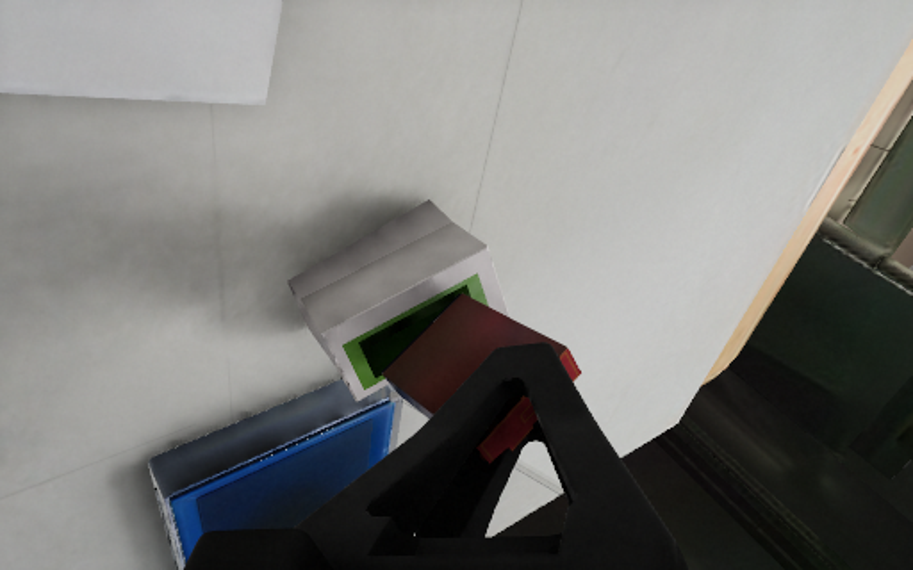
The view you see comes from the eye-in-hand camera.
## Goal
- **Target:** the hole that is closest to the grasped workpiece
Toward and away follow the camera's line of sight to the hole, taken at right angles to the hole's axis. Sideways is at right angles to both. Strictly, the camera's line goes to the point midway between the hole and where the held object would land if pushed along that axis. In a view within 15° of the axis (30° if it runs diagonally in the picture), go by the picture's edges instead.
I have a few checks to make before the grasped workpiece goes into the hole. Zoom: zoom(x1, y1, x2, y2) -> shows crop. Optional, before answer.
zoom(280, 220, 540, 480)
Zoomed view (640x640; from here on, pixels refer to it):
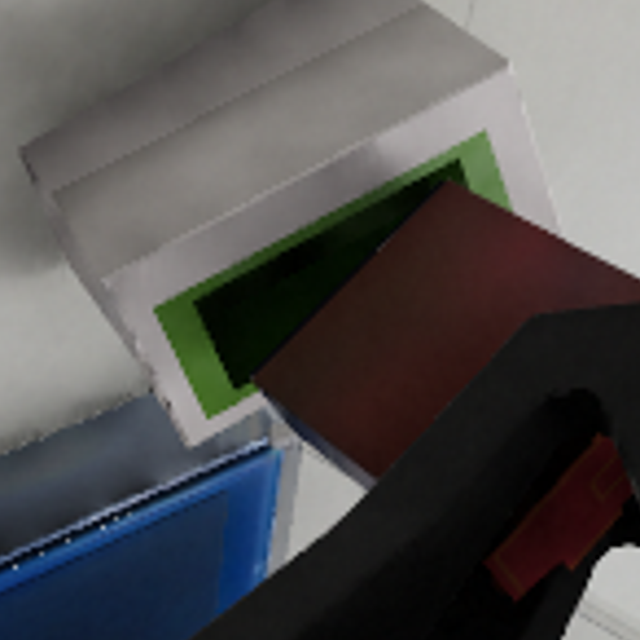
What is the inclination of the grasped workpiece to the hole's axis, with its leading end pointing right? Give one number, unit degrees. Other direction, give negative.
-10
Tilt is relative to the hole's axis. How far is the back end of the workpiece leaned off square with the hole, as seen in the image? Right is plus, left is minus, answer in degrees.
10°
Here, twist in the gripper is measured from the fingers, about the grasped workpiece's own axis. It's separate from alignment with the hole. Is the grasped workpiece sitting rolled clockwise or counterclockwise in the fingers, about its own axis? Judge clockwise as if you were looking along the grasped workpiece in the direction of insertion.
counterclockwise
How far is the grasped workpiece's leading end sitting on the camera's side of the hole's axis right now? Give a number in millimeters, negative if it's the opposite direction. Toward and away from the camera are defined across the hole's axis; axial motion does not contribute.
0.6
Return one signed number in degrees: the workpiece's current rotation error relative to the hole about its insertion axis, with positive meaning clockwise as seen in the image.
-12
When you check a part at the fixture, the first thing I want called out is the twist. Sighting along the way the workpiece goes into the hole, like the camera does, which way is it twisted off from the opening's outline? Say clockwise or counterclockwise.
counterclockwise
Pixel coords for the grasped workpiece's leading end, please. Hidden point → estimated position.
[366, 301]
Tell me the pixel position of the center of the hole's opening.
[347, 274]
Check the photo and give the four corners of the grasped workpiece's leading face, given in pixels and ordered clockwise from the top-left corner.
[441, 175], [479, 233], [289, 429], [243, 375]
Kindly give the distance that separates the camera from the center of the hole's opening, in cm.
19.7 cm
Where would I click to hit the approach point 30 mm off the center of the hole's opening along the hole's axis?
[460, 399]
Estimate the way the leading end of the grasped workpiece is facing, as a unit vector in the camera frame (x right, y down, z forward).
[-0.59, -0.29, 0.75]
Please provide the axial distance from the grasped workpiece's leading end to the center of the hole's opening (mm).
7.4 mm
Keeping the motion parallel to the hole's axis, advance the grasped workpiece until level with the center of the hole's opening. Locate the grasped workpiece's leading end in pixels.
[341, 273]
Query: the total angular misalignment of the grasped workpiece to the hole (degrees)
11°
